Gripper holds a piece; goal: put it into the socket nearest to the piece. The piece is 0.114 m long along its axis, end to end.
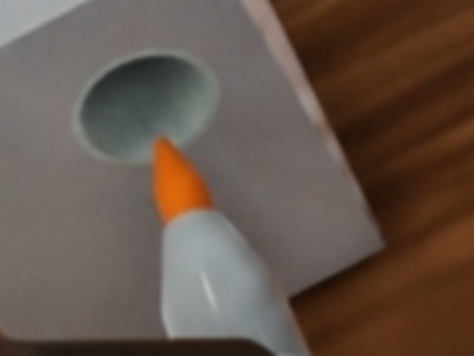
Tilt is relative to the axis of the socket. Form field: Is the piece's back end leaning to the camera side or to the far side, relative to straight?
The back end leans 12° to the far side.
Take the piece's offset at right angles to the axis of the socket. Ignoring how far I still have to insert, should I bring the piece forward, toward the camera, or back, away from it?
I should bring it forward.
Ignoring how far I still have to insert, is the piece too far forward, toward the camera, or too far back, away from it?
It's too far back.
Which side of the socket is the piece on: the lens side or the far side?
the far side
